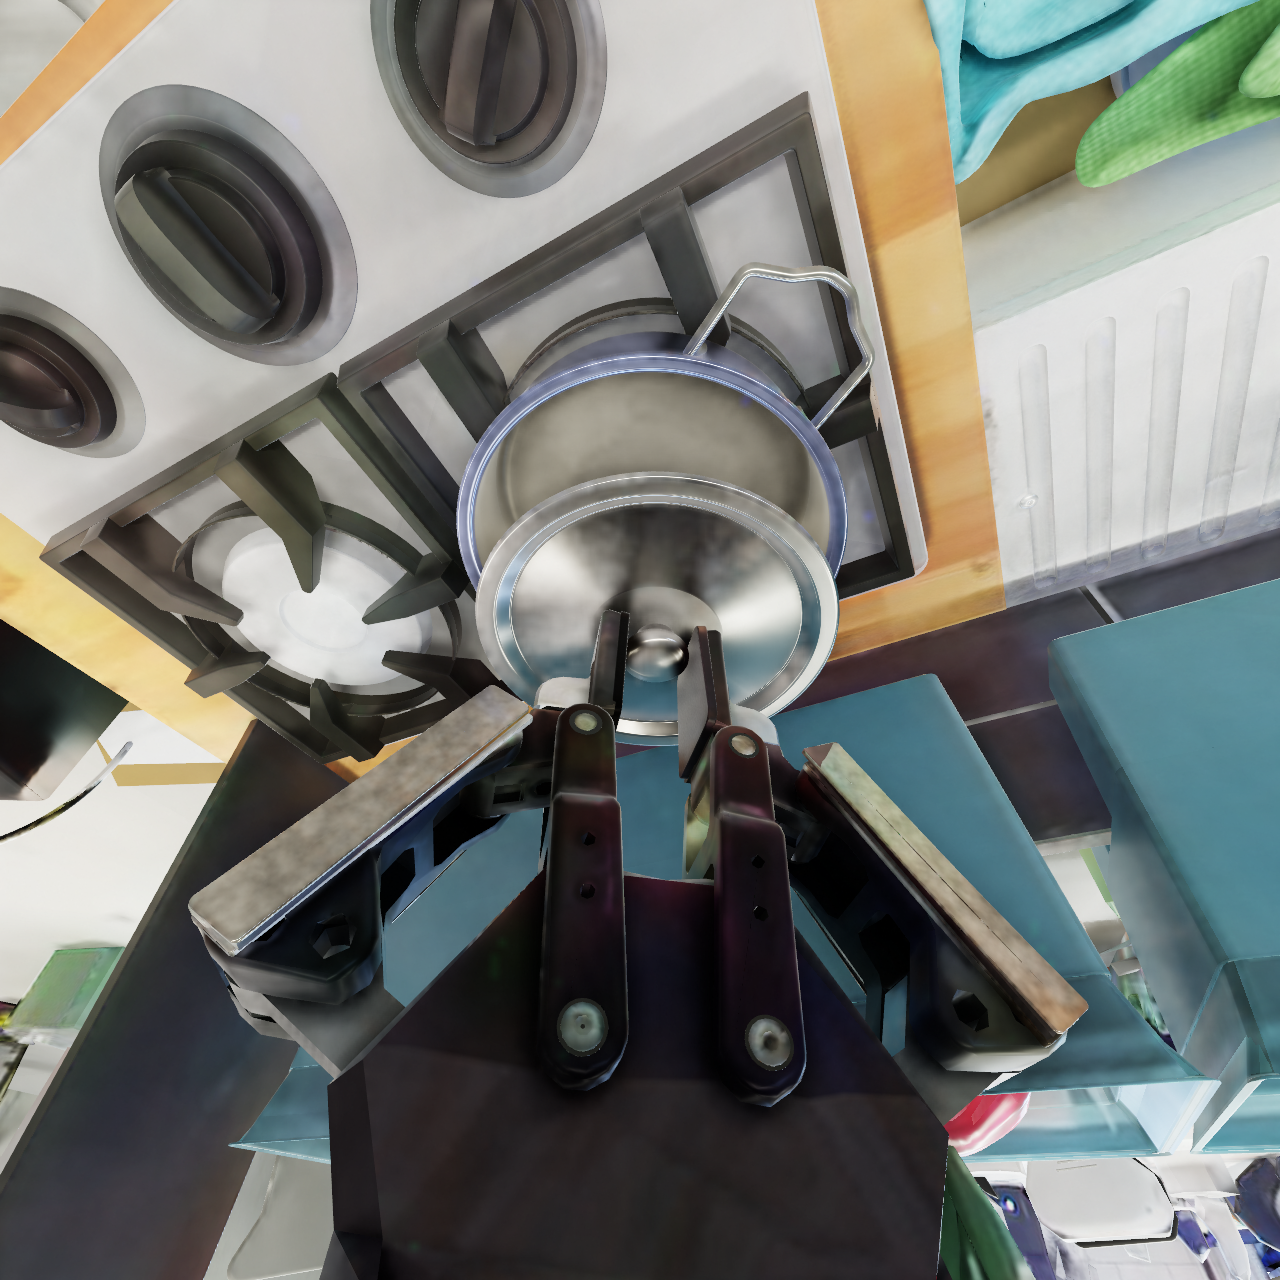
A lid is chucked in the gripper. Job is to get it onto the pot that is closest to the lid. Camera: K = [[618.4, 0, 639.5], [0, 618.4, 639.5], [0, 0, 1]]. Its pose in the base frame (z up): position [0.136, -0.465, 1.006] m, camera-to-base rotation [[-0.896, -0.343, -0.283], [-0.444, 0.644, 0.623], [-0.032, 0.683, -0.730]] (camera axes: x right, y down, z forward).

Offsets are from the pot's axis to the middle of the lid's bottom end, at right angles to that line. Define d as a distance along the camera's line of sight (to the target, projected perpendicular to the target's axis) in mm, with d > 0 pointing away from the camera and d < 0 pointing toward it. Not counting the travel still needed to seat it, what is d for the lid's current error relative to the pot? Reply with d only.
23.9

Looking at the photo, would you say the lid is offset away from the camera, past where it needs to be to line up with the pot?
Yes

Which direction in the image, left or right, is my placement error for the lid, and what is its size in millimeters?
Right, 2.0 mm

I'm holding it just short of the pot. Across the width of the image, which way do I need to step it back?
To the left.

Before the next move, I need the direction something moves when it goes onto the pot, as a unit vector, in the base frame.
[0.00, 0.00, -1.00]

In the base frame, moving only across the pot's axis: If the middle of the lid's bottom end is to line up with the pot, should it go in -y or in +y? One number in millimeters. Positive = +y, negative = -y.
-20.6

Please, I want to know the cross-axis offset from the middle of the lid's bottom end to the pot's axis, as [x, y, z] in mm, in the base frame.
[12.3, -20.6, 0.0]
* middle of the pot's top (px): (650, 556)
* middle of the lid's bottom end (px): (655, 628)
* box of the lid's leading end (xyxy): [502, 491, 811, 724]
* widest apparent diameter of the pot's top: 393 px
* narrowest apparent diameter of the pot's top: 328 px
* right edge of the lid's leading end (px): (809, 631)
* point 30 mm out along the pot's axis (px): (647, 635)
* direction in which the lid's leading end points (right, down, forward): [0.03, -0.69, 0.73]

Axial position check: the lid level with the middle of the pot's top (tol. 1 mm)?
yes
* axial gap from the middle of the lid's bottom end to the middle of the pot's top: 0.8 mm
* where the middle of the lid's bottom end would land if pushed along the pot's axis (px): (655, 626)
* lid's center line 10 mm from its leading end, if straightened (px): (655, 652)
